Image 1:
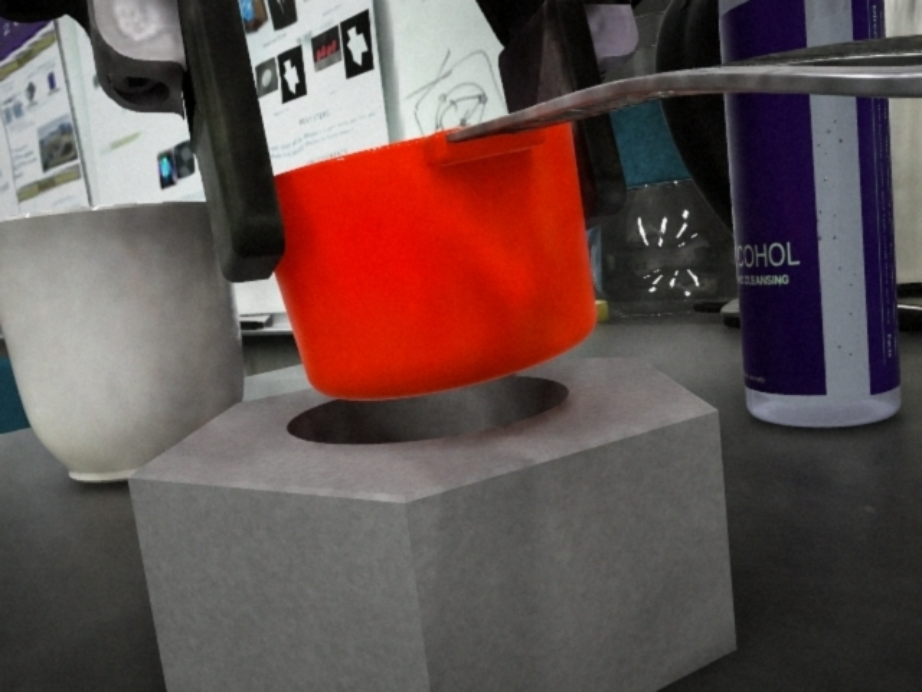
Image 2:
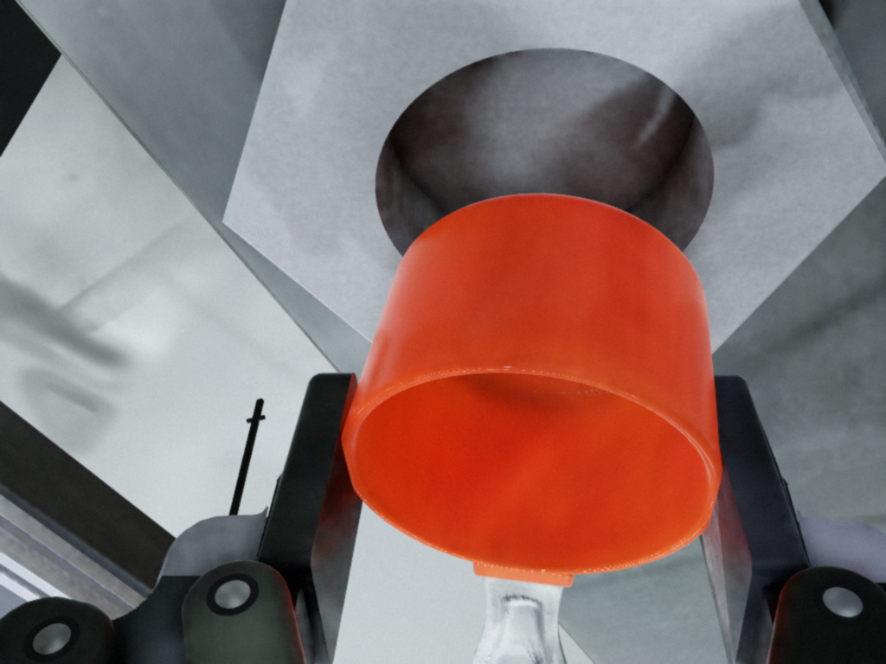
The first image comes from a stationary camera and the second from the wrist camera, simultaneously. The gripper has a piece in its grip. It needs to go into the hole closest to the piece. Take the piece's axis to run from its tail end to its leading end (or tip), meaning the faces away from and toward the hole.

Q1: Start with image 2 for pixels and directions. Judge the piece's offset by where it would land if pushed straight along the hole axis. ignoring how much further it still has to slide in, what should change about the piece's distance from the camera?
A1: make it closer
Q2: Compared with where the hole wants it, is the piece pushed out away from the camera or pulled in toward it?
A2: Pushed out
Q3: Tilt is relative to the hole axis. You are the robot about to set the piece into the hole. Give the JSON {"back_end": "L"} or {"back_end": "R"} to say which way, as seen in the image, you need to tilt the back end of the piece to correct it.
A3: {"back_end": "R"}
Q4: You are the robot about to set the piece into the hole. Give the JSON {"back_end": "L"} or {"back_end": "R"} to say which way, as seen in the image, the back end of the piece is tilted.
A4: {"back_end": "L"}
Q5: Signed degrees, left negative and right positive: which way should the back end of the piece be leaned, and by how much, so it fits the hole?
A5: +7°
